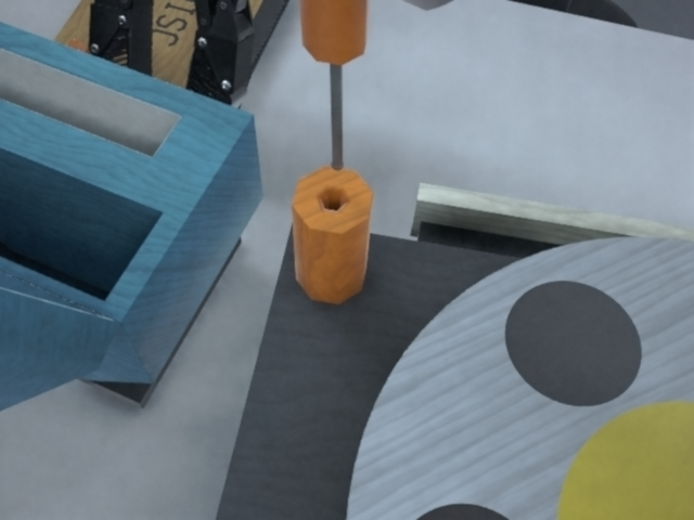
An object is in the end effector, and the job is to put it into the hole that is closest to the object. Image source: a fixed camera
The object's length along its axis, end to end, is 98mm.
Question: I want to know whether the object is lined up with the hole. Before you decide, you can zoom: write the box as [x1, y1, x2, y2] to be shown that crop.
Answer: [260, 60, 420, 220]
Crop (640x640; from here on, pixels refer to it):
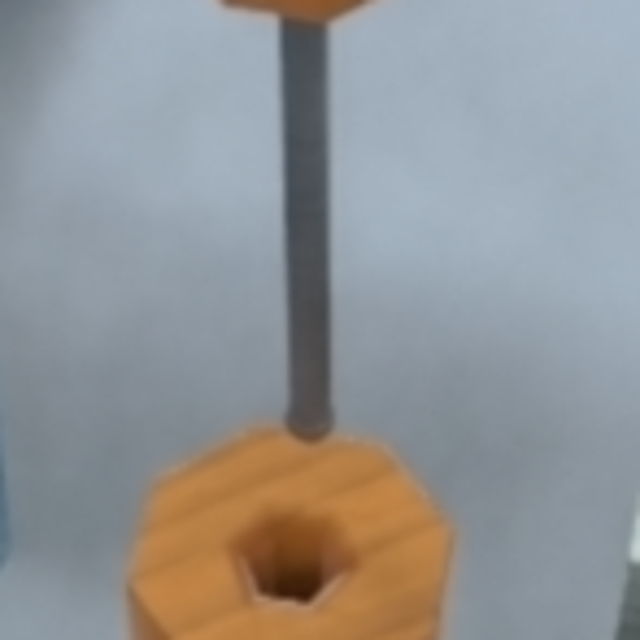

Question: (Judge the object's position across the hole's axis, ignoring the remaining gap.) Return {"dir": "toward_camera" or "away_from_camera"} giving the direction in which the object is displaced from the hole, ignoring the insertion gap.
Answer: {"dir": "away_from_camera"}

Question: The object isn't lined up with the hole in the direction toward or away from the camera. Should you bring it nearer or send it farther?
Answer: Nearer

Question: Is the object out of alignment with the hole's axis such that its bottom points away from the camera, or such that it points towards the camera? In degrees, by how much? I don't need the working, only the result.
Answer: 0.6° away

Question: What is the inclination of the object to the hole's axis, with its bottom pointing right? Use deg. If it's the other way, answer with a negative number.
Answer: +1.5
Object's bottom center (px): (310, 433)
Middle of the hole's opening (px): (291, 554)
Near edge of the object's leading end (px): (310, 454)
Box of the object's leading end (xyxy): [285, 412, 336, 453]
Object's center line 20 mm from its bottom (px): (307, 251)
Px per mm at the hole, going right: 14.2
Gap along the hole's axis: 6.5 mm
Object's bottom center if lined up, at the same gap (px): (292, 502)
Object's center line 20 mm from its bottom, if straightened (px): (316, 249)
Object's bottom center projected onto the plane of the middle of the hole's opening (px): (309, 487)
